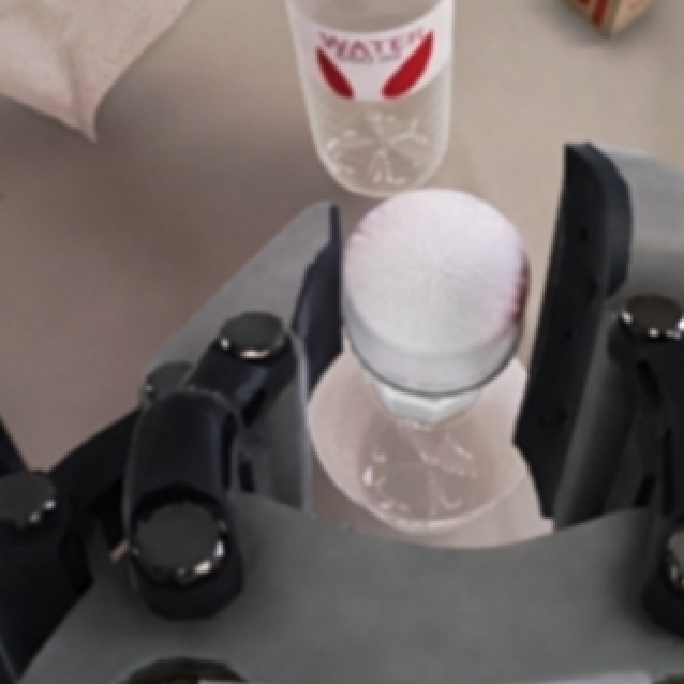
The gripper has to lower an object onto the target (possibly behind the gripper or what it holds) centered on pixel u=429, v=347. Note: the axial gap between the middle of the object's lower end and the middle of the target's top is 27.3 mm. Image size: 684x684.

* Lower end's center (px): (434, 313)
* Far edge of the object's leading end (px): (443, 234)
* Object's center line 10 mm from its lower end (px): (436, 290)
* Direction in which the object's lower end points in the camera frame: [0.04, 0.54, 0.84]
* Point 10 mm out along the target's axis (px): (430, 334)
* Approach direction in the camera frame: [0.05, 0.45, 0.89]
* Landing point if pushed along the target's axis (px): (429, 351)
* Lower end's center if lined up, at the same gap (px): (434, 308)

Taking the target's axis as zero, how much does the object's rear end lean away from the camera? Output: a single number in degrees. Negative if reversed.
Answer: 6

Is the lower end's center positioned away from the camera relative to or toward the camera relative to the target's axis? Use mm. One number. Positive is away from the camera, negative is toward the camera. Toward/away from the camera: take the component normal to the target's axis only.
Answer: -1

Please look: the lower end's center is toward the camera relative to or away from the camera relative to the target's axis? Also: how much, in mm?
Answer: 1 mm toward

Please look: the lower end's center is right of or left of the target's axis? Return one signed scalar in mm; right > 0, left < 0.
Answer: 0

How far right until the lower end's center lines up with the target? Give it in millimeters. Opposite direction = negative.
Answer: 0
